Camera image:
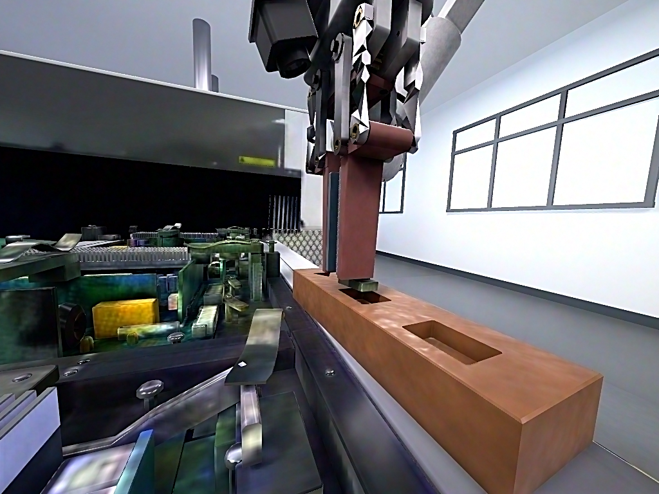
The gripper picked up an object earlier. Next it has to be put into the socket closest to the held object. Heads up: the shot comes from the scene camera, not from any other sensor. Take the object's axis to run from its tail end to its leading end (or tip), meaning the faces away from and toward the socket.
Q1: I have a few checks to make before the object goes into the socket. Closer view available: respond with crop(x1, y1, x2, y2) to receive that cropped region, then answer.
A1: crop(320, 210, 440, 330)
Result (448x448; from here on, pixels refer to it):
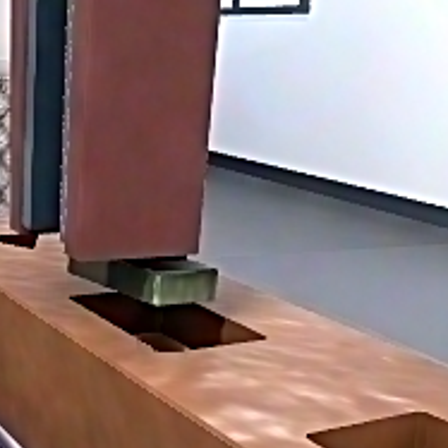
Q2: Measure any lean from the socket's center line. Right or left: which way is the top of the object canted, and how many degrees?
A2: Right, 2.2 degrees
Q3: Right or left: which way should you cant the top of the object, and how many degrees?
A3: Left, 2.2 degrees
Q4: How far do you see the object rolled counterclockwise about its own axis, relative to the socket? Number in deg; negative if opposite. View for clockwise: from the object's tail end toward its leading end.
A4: 7.5
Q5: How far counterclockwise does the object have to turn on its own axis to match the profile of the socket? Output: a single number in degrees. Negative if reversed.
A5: -7.5
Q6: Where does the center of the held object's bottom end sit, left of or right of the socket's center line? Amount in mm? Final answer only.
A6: 3.9 mm left
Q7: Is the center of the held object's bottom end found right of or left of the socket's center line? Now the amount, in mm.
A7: 3.9 mm left
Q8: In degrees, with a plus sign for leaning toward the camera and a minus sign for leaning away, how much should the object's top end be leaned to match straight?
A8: +3.0°
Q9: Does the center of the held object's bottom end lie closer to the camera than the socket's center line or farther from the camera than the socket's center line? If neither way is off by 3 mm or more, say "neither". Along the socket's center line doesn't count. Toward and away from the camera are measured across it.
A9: Farther
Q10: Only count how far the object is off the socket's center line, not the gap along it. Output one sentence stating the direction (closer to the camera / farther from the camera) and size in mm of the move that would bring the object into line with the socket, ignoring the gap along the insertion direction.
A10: Move it 5.0 mm closer to the camera.
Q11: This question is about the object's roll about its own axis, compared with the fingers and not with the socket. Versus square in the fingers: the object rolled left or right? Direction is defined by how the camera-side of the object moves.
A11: Right
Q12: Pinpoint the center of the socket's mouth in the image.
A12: (162, 316)
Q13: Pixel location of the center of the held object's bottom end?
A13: (138, 285)
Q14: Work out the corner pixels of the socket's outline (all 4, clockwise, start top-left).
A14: (65, 296), (161, 286), (271, 338), (163, 354)
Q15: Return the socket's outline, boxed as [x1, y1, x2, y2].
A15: [65, 286, 271, 354]
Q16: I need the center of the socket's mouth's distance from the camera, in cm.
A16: 14.5 cm
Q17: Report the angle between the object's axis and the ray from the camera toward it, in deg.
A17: 77.8
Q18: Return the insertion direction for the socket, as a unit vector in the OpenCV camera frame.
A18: [-0.03, 0.99, 0.11]
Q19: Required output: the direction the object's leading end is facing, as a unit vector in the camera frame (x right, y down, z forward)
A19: [-0.08, 0.99, 0.06]
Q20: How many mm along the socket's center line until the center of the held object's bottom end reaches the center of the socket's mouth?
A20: 3.4 mm
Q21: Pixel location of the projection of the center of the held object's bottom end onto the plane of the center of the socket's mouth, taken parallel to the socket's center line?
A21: (137, 305)
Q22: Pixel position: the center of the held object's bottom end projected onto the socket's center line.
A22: (163, 295)
